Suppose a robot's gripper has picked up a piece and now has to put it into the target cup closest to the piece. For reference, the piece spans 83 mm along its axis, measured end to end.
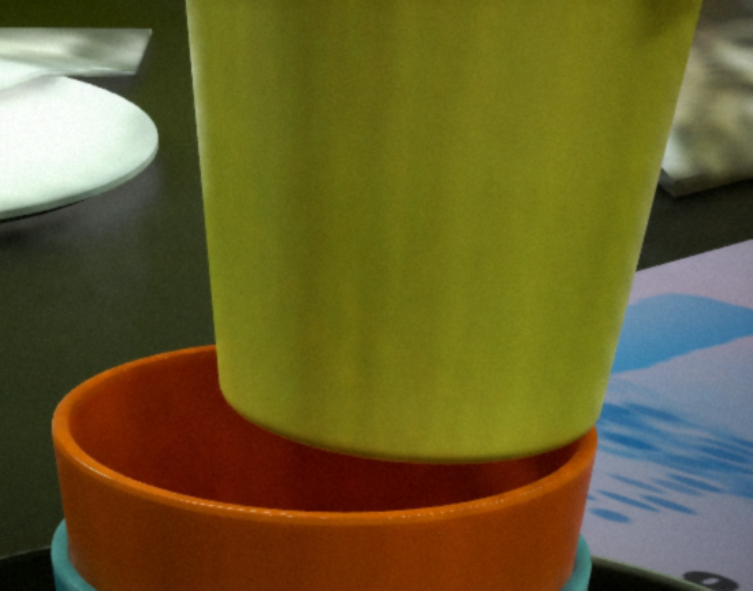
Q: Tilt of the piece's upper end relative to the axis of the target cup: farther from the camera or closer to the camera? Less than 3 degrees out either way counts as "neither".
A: neither
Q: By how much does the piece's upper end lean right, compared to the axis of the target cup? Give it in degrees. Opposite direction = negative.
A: 2
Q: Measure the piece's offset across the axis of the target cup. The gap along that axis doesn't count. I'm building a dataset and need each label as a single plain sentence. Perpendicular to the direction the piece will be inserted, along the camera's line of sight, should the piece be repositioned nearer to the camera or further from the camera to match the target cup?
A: It should be repositioned nearer to the camera.
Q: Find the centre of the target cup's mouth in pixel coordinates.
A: (325, 421)
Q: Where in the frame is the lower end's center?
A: (409, 404)
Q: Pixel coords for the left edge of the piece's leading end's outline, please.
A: (219, 391)
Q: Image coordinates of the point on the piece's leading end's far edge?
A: (408, 346)
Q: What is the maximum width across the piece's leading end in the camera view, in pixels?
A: 380 px
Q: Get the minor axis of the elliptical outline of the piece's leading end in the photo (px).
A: 120 px
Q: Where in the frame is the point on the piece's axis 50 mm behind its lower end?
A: (435, 66)
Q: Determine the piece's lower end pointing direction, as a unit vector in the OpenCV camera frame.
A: [-0.06, 0.95, 0.29]
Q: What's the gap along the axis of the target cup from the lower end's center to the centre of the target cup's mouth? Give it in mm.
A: 1.5 mm
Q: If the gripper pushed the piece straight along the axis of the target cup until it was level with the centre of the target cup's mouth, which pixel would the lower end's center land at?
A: (408, 414)
